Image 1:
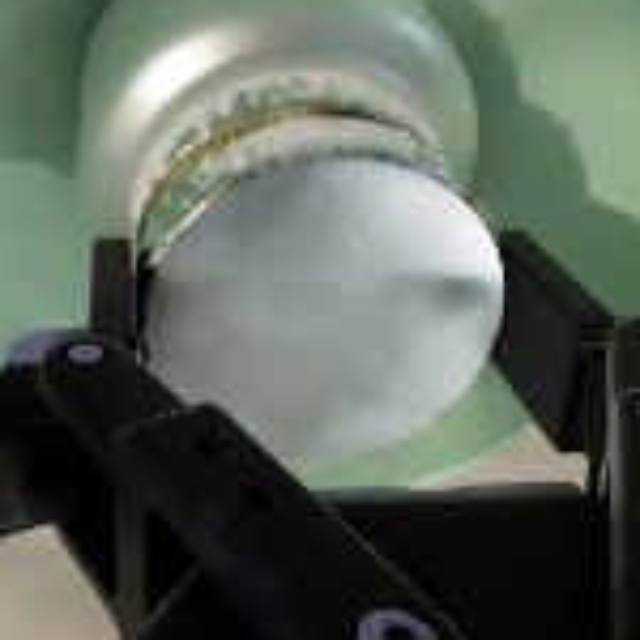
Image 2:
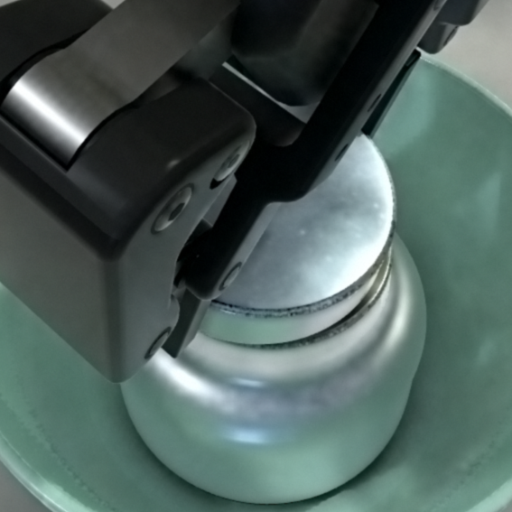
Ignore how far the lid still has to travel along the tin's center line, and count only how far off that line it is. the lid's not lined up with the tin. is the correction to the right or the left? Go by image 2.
to the right
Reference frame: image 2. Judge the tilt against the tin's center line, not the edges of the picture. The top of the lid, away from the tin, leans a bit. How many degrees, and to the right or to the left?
7° to the right
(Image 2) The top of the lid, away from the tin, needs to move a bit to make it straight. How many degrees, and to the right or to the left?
7° to the left
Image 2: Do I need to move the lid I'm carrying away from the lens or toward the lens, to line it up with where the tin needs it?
I need to move it toward the lens.
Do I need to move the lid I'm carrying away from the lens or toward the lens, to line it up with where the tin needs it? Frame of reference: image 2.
I need to move it toward the lens.
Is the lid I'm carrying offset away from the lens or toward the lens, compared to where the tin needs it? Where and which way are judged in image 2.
It's offset away from the lens.
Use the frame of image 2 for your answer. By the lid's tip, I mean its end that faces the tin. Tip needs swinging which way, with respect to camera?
Toward the camera.
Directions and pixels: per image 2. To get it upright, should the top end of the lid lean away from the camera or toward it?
away
